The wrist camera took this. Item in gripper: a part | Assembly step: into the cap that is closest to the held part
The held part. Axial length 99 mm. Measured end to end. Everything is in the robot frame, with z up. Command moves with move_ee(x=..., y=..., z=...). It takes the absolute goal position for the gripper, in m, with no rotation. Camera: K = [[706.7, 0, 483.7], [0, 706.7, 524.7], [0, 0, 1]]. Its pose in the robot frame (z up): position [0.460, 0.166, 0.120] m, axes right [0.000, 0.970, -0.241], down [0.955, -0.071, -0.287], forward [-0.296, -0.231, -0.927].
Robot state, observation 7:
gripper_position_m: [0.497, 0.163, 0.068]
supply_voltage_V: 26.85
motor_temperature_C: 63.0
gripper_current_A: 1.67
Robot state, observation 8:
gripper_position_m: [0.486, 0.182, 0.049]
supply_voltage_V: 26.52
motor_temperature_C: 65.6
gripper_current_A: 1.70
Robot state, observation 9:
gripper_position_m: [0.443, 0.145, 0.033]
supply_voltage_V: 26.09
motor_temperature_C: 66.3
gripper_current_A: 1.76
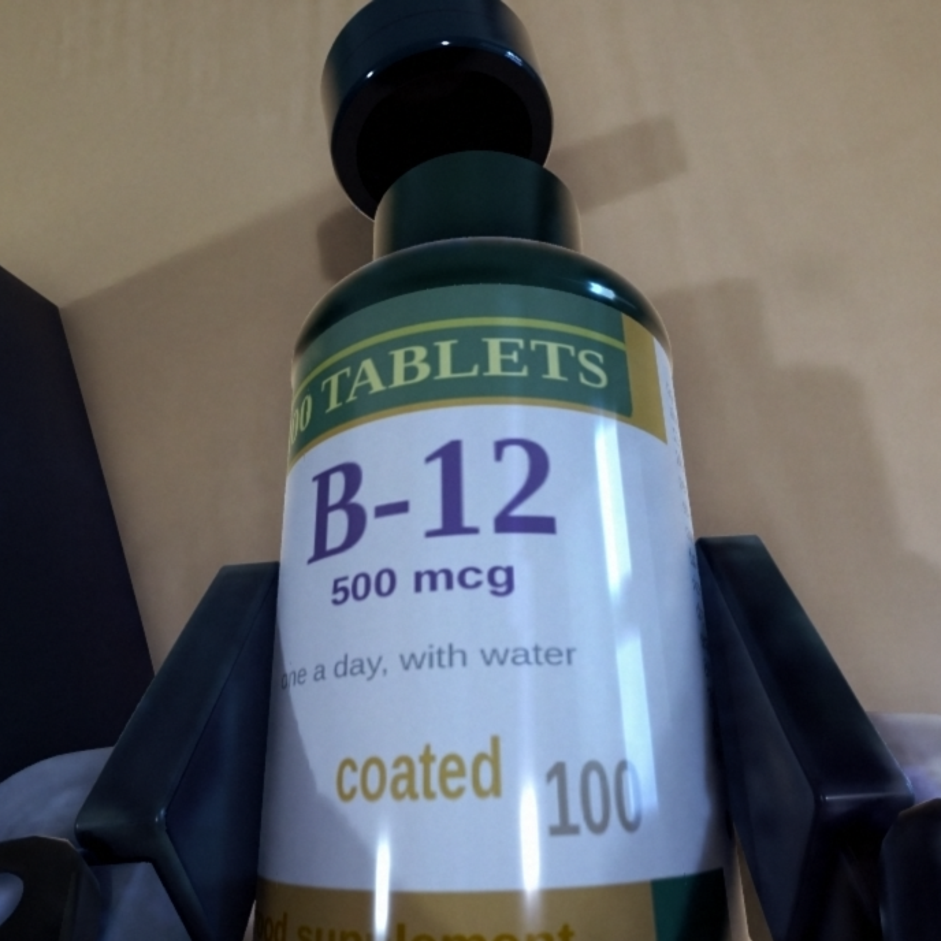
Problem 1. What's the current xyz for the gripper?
[0.443, 0.145, 0.033]

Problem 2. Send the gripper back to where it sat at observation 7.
move_ee(x=0.497, y=0.163, z=0.068)

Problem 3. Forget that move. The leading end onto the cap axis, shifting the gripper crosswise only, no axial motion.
move_ee(x=0.444, y=0.143, z=0.025)
